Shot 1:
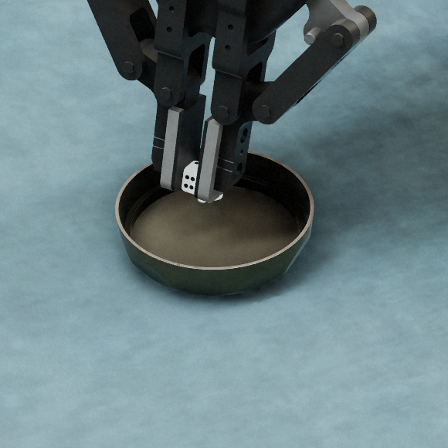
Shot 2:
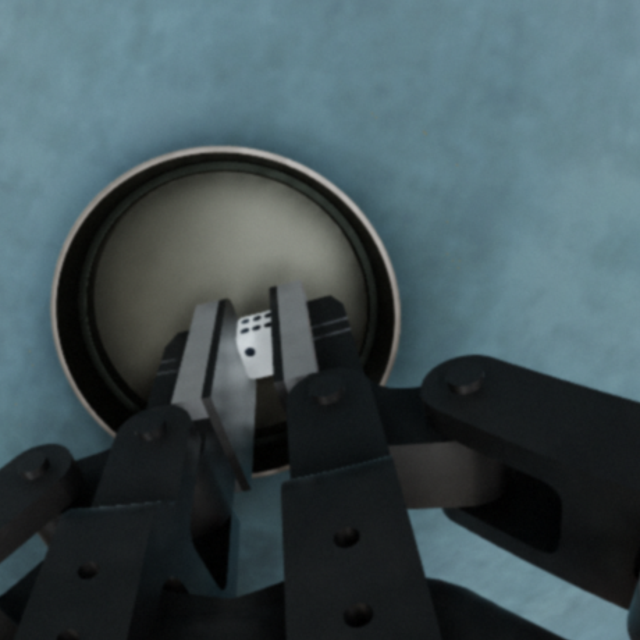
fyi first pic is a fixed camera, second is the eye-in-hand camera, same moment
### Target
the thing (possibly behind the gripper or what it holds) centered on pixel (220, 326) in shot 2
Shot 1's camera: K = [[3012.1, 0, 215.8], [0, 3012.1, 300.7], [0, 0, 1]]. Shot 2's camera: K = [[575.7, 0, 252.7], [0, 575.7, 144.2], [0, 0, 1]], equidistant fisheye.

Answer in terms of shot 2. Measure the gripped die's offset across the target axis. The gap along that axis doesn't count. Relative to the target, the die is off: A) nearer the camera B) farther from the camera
A
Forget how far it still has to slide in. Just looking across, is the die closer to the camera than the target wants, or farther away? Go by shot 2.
closer
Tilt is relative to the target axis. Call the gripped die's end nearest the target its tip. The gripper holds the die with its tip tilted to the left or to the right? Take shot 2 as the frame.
The tip is tilted to the left.
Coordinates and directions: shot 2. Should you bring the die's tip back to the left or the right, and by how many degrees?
The right, 3°
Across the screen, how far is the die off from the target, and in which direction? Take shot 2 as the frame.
9.8 mm to the right
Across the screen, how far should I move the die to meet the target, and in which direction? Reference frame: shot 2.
9.8 mm to the left
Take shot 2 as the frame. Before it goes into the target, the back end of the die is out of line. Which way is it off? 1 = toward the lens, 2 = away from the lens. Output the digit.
2
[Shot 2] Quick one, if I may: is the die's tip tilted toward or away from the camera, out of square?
Toward
